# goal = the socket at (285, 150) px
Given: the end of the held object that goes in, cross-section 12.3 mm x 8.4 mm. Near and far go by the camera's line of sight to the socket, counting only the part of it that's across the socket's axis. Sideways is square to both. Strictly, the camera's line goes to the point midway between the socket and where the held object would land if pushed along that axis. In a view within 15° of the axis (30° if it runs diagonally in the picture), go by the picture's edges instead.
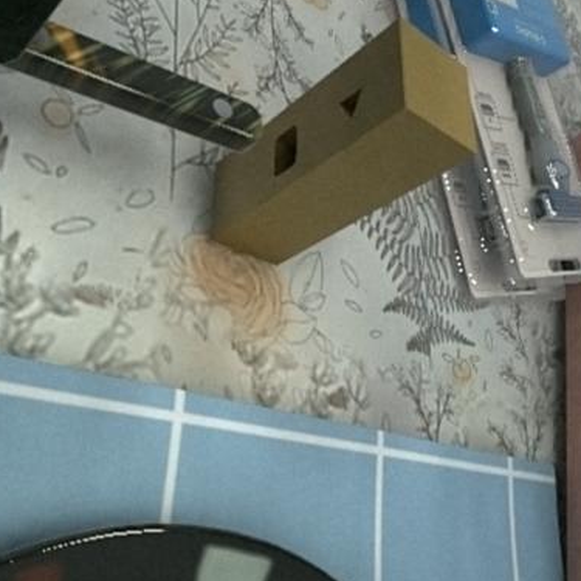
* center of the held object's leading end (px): [256, 133]
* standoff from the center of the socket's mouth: 16.8 mm
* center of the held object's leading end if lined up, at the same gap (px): [239, 126]
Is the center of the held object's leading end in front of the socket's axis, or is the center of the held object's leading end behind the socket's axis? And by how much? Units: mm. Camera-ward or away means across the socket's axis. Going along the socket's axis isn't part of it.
11.4 mm in front
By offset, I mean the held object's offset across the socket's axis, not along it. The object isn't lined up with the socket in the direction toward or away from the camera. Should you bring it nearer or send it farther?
Farther
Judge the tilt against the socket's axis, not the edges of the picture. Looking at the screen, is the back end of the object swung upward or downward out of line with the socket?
downward
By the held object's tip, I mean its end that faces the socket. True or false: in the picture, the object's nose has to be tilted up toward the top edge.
False
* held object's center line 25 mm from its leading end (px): [172, 100]
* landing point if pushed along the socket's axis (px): [304, 157]
